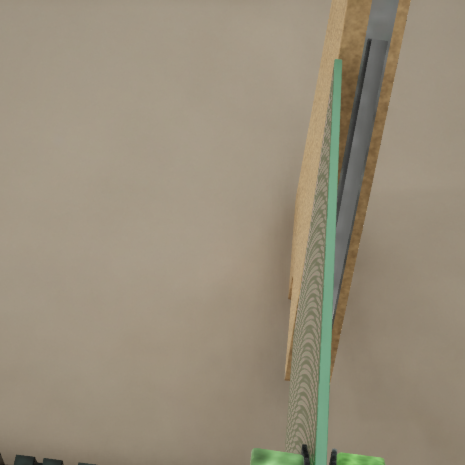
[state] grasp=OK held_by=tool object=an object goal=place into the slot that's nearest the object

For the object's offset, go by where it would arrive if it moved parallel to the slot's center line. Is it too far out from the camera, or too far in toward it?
Too far out from the camera, 2.3 mm.
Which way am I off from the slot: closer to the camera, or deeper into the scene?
Deeper into the scene.
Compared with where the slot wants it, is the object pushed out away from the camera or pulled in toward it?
Pushed out
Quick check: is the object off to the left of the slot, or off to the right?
It's off to the left.
